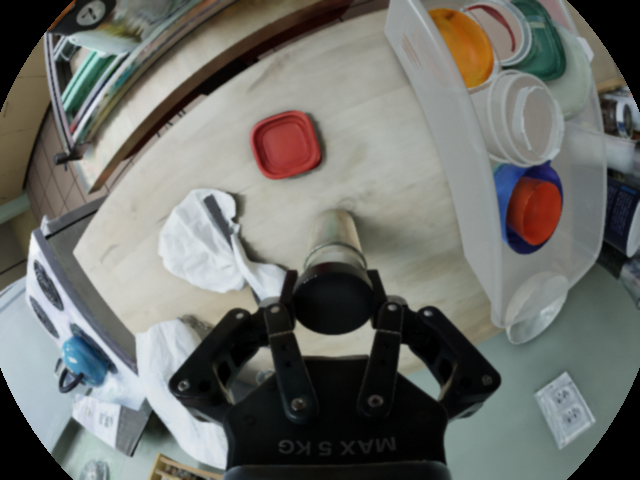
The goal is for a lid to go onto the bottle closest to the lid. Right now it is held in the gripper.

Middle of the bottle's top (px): x=335, y=278
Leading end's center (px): x=333, y=295
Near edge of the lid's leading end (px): x=332, y=261
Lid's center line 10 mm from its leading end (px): x=333, y=306
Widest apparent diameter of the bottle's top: 61 px
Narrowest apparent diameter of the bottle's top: 50 px
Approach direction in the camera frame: [0.04, -0.41, 0.91]
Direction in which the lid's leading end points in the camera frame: [0.03, -0.42, 0.91]
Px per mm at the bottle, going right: 1.4
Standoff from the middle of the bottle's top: 28 mm
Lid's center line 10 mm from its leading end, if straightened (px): x=333, y=306
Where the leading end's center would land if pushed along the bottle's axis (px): x=332, y=272

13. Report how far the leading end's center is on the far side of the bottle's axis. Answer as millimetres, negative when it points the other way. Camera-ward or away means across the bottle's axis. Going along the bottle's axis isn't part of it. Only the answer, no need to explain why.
-6

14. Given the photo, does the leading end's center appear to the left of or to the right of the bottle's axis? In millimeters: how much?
Left, 2 mm

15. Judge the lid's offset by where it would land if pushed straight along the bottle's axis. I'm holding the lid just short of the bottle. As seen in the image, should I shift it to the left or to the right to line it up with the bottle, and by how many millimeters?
To the right, 2 mm

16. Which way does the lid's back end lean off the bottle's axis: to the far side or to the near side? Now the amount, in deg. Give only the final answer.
Far side, 0.4°
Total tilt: 0.6°
